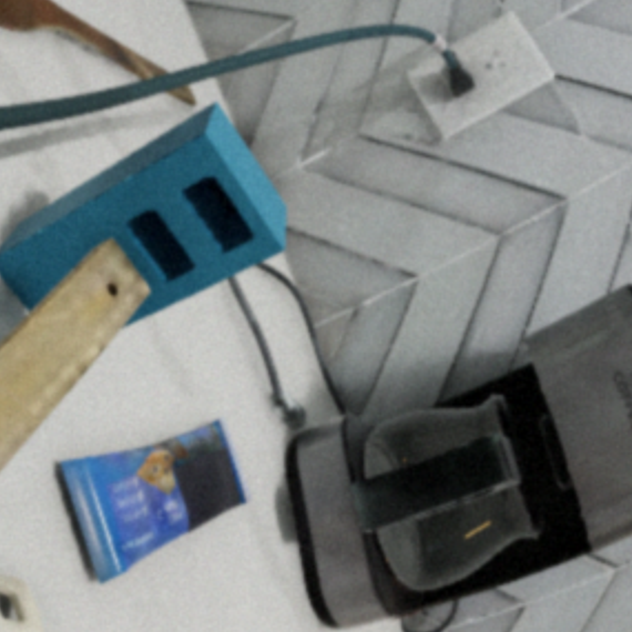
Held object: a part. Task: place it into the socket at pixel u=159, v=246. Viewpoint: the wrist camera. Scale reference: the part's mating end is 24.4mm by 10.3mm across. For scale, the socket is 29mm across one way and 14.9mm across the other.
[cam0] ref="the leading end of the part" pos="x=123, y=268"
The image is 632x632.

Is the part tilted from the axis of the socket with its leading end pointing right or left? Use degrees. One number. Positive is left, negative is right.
-11
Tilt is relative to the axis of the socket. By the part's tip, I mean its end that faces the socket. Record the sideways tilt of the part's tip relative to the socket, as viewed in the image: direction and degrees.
Right, 11°
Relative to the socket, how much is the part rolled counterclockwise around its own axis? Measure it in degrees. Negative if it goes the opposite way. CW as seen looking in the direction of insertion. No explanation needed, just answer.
5
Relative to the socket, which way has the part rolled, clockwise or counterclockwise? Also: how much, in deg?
5 deg counterclockwise
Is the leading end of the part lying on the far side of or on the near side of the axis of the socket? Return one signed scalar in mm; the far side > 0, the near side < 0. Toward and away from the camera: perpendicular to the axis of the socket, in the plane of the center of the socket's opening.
5.1
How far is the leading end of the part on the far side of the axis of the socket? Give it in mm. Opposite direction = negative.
5.1
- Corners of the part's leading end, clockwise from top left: x=94, y=247, x=113, y=235, x=153, y=289, x=134, y=299
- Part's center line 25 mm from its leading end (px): x=92, y=301
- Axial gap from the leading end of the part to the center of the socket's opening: 14.7 mm
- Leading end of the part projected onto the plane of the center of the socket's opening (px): x=133, y=248
